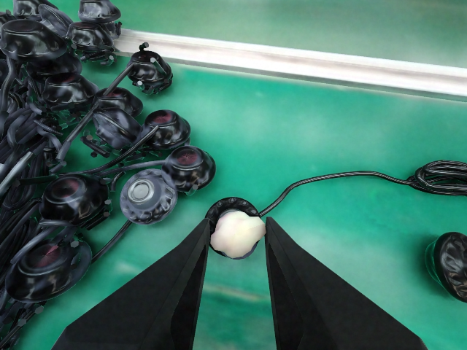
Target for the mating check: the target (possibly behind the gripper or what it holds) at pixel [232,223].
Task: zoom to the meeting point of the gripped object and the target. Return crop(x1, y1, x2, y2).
crop(190, 210, 290, 310)
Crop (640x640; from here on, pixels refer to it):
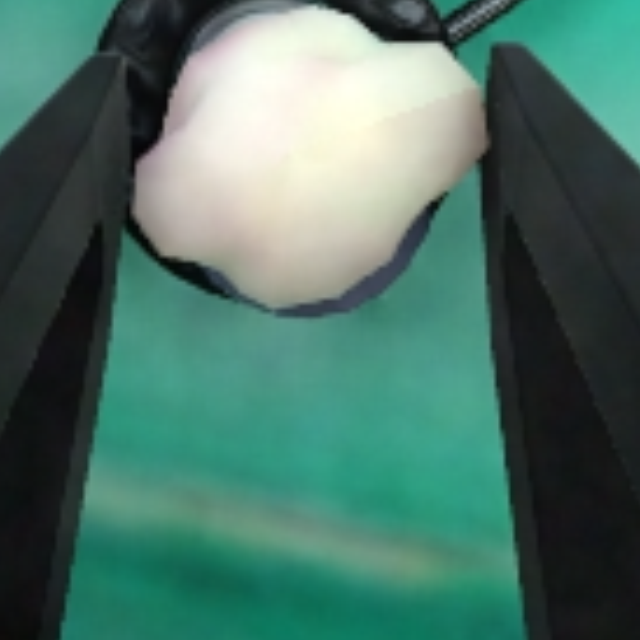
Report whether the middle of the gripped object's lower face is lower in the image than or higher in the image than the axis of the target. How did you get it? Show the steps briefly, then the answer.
Bottom at [303, 176], target at [271, 83]
Gap along the axis ≈ 1.4 mm
Pushed straight on, it lands at [303, 177]
Its miss has a component of 93.5 px down in the image
Scale that way ≈ 10.67 px/mm
Offset = 93.5 / 10.67 = 8.8 mm
=> Lower
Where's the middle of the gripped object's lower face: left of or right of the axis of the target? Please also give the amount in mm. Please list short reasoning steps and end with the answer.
Bottom at [303, 176], target at [271, 83]
Gap along the axis ≈ 1.4 mm
Pushed straight on, it lands at [303, 177]
Its miss has a component of 31.3 px right
Scale that way ≈ 10.31 px/mm
Offset = 31.3 / 10.31 = 3.0 mm
=> Right, 3.0 mm
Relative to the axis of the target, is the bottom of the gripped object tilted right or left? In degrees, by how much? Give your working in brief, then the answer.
Bottom at [303, 176]
10 mm back along its center line: [302, 167]
If it were straight, that would be at [302, 168]
The difference has a component of 0.3 px left
At about 11.48 px/mm, that's 0.3 / 11.48 = 0.0 mm
Its top leans asin(0.0 / 10) = 0° that way
=> 0 degrees
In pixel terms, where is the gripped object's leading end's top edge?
[302, 43]
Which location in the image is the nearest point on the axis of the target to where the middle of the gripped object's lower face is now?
[271, 81]
